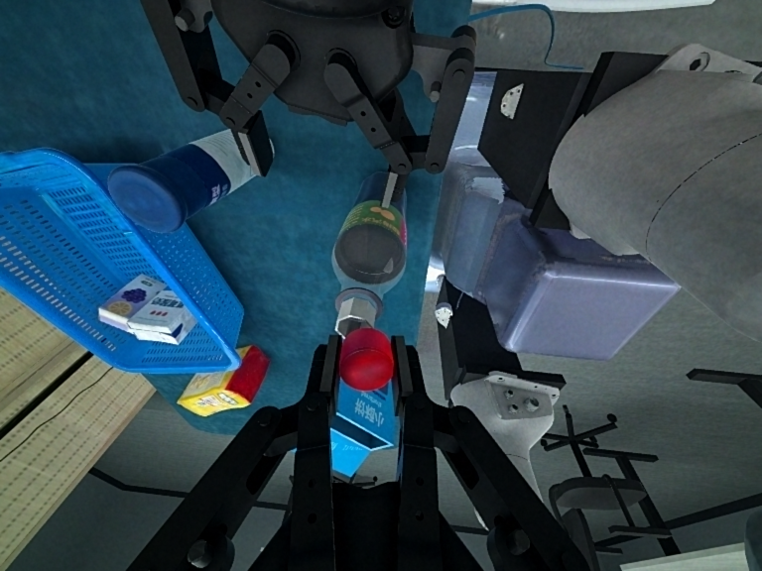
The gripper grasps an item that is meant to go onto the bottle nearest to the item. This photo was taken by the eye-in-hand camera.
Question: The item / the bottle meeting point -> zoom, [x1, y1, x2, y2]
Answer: [290, 280, 420, 410]
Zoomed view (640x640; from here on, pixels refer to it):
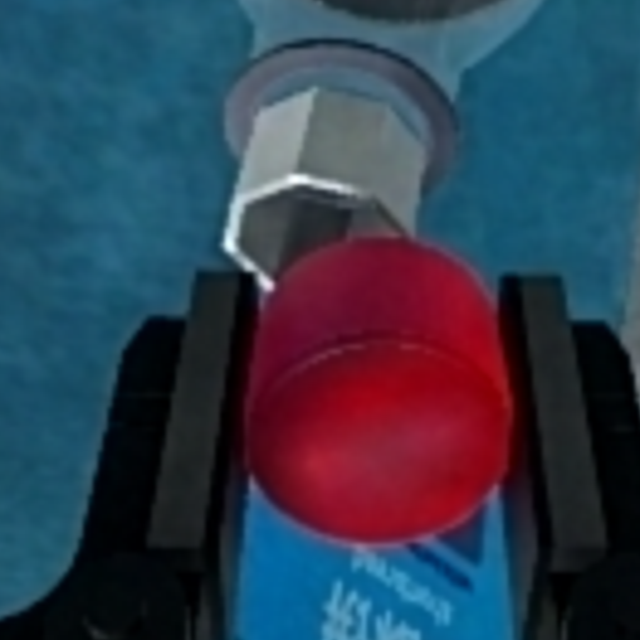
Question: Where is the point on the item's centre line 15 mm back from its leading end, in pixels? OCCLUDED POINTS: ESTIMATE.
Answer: x=378, y=421
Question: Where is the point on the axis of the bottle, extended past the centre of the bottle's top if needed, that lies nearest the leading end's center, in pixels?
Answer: x=302, y=312
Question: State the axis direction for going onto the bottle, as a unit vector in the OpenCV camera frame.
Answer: [0.09, -0.63, 0.77]
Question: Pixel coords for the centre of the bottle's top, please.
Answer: x=317, y=242
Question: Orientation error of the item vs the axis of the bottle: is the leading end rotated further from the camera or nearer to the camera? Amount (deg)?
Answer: further, 19°
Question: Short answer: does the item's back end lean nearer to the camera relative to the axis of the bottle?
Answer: yes
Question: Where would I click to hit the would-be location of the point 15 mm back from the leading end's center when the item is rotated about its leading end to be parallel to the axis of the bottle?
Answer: x=359, y=451
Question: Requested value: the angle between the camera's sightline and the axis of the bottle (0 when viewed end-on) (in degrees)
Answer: 49°
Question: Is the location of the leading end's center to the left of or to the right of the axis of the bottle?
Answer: right
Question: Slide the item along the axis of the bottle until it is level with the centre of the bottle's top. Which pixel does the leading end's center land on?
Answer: x=388, y=272
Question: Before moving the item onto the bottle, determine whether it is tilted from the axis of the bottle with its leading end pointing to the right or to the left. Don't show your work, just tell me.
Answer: left
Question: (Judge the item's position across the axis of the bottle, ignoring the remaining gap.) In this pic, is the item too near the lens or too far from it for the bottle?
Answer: Too far
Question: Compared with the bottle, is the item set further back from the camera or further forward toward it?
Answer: Further back
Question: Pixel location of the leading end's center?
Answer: x=376, y=343
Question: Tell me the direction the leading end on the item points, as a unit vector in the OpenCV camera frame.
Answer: [-0.07, -0.36, 0.93]
